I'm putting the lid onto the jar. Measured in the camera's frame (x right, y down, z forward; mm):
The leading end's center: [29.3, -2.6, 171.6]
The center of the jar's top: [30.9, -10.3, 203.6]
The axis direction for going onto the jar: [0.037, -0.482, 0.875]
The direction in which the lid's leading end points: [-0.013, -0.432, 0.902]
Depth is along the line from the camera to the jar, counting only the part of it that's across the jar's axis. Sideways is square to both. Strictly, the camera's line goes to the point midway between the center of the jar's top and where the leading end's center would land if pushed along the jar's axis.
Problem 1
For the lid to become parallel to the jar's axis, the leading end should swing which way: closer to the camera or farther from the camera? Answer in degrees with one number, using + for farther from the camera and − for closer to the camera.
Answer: -2

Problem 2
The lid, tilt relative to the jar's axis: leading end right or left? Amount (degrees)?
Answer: left, 4 degrees

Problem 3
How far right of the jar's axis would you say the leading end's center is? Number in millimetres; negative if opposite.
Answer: 2.0

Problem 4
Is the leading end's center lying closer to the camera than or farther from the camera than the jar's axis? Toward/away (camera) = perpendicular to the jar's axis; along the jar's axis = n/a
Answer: closer
